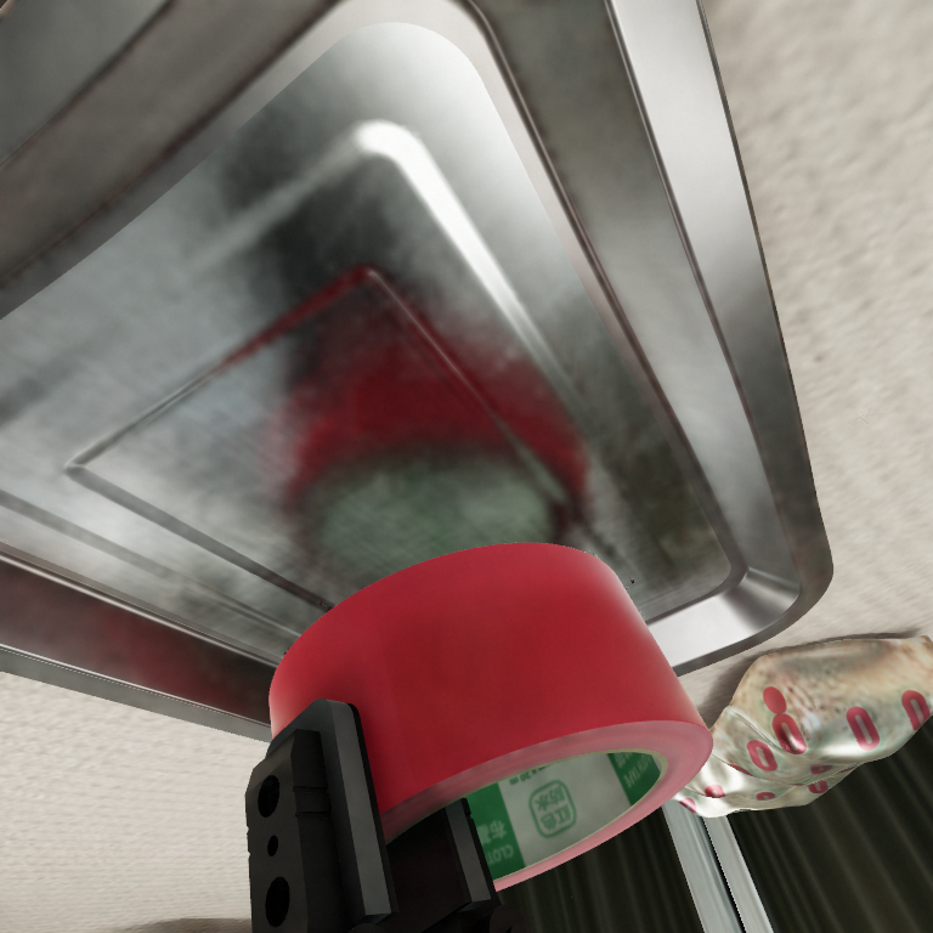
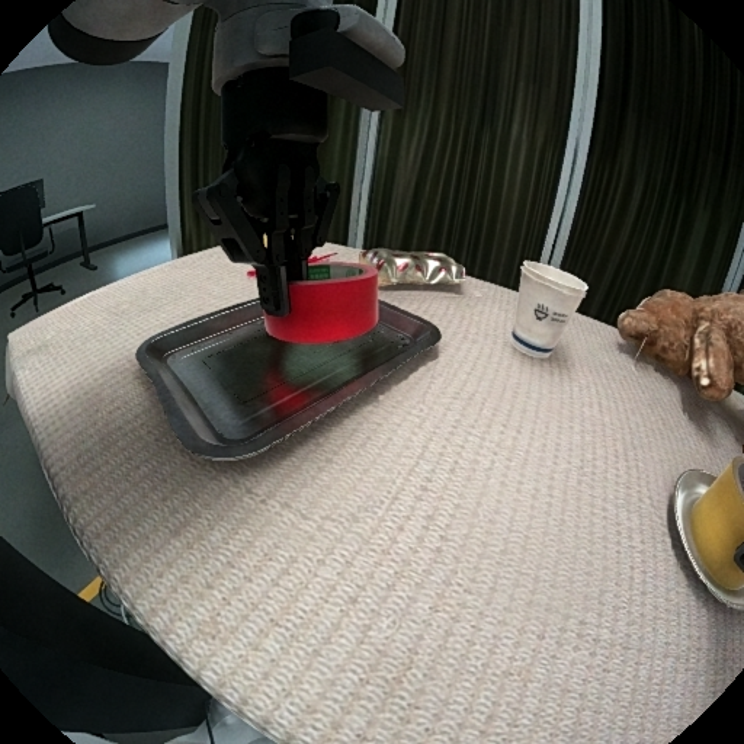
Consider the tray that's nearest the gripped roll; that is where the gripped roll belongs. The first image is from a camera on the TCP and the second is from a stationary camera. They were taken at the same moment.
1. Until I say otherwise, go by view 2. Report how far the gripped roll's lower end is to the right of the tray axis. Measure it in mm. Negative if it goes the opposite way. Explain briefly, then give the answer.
Leading end at (321, 319), tray at (291, 335)
Gap along the axis ≈ 10.7 mm
Pushed straight in, it lands at (321, 330)
Its miss has a component of 29.5 px right
Scale that way ≈ 1.11 px/mm
Offset = 29.5 / 1.11 = 26.6 mm
Answer: 26.6
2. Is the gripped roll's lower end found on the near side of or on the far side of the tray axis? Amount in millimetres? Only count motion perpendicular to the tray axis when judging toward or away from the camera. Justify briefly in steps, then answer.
View 2: leading end at (321, 319), tray at (291, 335)
View 1: leading end at (459, 665), tray at (430, 582)
Let g be the gap along the axis, d the offset away from view 2's camera, and s the offset to the right in view 2
s ≈ 26.6 mm
In view 2 it looks 13.2 mm out along the axis: 0.88 g + 0.48 d - 0.03 s = 13.2
In view 1 it looks 3.9 mm across the axis (right is positive): 0.98 d - 0.2 s = 3.9
Solving: g = 10.8 mm, d = 9.4 mm
Answer: 9.4 mm to the far side
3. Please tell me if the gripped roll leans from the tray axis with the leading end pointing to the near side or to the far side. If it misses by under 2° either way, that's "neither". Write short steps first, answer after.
If it were straight, the gripped roll would be seen about 64° from end-on
It's seen about 70° from end-on
Its back end leans 70 - 64 = 6° to the far side, so its leading end points to the near side
Answer: Near side
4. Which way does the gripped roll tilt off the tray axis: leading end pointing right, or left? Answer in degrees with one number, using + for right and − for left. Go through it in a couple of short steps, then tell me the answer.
Leading end at (321, 319)
30 mm back along its center line: (319, 287)
If it were straight, that would be at (322, 288)
The difference has a component of 2.9 px left
At about 1.16 px/mm, that's 2.9 / 1.16 = 2.5 mm
Its back end leans asin(2.5 / 30) = 5° that way, so its leading end points right
Answer: 5
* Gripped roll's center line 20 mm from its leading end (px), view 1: (482, 734)
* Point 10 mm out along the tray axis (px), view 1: (436, 617)
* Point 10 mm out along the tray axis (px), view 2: (291, 325)
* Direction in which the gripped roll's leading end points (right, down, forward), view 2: [0.00, 0.87, 0.50]
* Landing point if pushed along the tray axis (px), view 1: (452, 630)
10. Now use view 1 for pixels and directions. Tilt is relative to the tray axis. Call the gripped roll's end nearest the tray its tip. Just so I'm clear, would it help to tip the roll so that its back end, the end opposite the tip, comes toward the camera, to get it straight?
No
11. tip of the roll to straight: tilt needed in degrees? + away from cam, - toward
-4°
